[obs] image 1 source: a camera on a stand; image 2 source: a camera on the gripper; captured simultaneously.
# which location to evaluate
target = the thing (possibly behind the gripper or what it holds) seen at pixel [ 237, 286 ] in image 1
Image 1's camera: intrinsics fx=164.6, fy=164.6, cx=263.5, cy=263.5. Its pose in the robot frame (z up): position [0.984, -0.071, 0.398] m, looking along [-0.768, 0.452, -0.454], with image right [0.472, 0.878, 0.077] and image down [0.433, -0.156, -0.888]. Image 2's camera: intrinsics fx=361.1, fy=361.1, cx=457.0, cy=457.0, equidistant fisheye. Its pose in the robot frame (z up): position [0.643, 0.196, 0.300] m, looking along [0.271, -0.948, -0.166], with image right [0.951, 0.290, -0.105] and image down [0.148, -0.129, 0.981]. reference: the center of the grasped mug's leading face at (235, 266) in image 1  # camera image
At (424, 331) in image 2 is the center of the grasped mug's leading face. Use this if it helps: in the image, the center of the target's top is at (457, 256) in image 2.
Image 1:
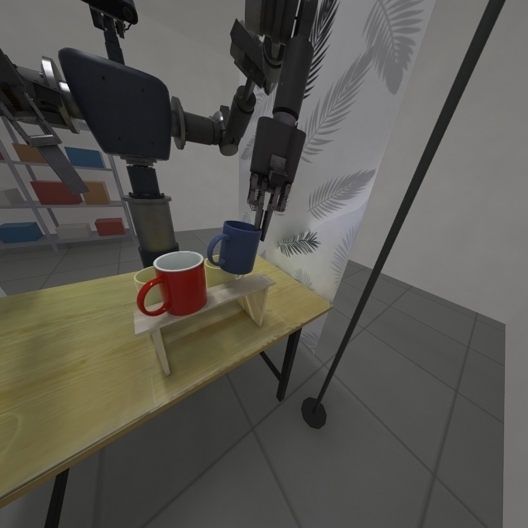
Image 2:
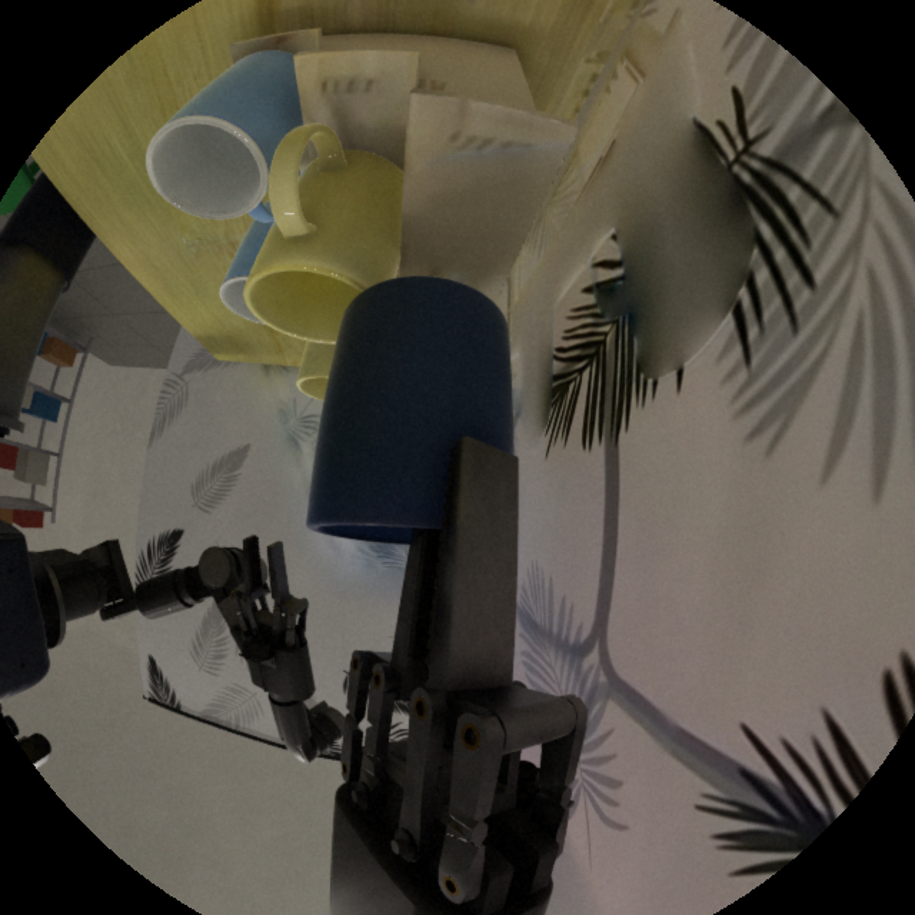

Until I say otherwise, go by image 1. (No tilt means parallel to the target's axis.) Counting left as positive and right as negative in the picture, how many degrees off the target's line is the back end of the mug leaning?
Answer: -9°
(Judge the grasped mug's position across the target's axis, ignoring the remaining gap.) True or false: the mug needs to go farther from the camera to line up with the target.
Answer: False
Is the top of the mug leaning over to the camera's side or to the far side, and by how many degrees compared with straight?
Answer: To the far side, 2 degrees.
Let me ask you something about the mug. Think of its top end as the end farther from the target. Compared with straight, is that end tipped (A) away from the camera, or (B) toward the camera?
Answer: A
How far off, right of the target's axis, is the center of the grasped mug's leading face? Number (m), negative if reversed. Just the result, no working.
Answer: -0.005
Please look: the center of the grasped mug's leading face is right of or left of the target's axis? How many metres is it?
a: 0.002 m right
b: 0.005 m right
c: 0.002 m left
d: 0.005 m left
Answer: d
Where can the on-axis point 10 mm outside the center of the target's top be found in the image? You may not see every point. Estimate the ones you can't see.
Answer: (238, 283)
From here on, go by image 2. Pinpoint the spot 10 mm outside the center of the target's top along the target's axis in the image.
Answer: (455, 270)
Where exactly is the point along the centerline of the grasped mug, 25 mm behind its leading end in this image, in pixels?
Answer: (420, 375)
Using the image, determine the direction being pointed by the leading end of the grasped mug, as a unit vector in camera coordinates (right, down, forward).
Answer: [0.03, -0.95, 0.31]
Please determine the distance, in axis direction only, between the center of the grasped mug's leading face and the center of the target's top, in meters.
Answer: 0.051
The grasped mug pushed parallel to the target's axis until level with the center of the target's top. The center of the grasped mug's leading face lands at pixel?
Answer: (438, 254)
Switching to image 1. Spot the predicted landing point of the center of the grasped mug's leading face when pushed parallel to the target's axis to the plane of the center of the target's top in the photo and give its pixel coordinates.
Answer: (235, 284)
